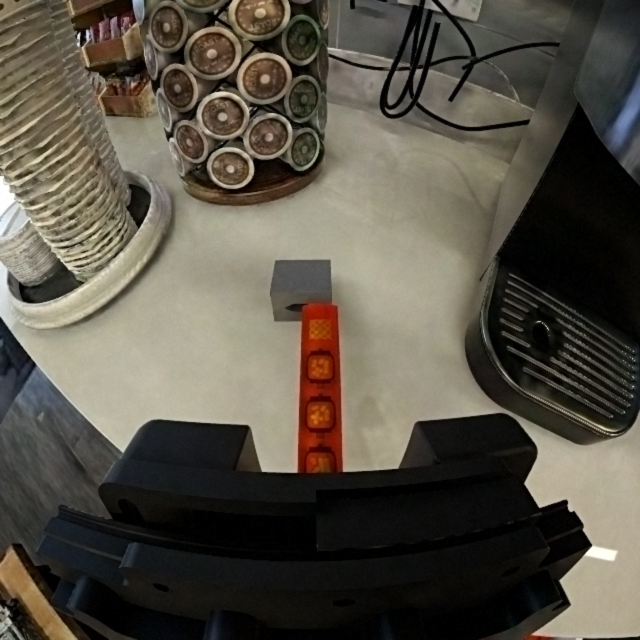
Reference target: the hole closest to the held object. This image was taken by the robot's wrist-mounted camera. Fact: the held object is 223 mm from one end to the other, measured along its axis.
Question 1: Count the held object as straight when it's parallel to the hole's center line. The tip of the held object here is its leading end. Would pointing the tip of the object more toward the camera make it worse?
Yes
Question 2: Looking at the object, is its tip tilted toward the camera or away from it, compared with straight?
toward
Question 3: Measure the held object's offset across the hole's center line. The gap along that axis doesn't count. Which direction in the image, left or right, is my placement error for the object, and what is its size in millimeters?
Right, 10.9 mm
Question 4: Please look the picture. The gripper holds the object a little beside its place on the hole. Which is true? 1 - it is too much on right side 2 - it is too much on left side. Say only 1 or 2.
1
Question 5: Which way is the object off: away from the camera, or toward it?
toward
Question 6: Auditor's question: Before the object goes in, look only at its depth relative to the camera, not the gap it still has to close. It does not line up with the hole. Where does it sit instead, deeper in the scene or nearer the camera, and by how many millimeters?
Nearer the camera, 9.6 mm
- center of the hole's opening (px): (302, 307)
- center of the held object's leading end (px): (319, 305)
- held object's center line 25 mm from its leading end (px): (319, 340)
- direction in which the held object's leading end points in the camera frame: [0.00, -0.84, 0.54]
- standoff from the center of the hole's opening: 7.3 mm
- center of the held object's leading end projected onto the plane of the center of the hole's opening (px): (319, 297)
